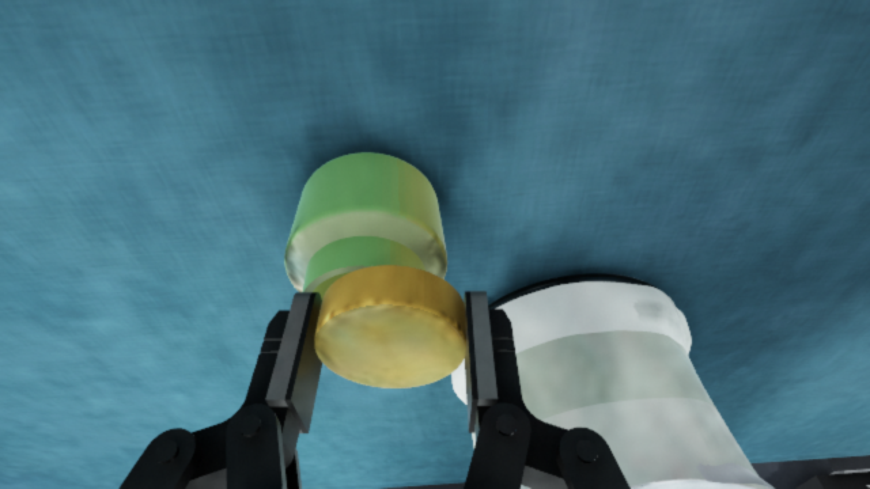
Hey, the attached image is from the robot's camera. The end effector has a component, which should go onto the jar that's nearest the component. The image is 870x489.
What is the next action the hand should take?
Swing the component's rear end 4° right, pivoting on its leading end. Shift the component 9 mm left and 1 mm away from the camera. Then guide it straight on.
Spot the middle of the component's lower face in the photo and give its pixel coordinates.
(393, 313)
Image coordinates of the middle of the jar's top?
(365, 308)
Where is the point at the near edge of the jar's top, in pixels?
(365, 265)
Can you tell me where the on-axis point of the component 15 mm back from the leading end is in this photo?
(391, 352)
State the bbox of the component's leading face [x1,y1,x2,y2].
[322, 264, 464, 352]
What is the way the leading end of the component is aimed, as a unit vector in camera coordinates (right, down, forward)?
[0.00, -0.70, 0.71]
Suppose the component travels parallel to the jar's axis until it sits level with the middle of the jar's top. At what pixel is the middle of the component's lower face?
(393, 305)
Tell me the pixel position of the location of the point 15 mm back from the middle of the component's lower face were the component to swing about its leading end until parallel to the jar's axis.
(394, 352)
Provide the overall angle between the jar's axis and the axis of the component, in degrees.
4°
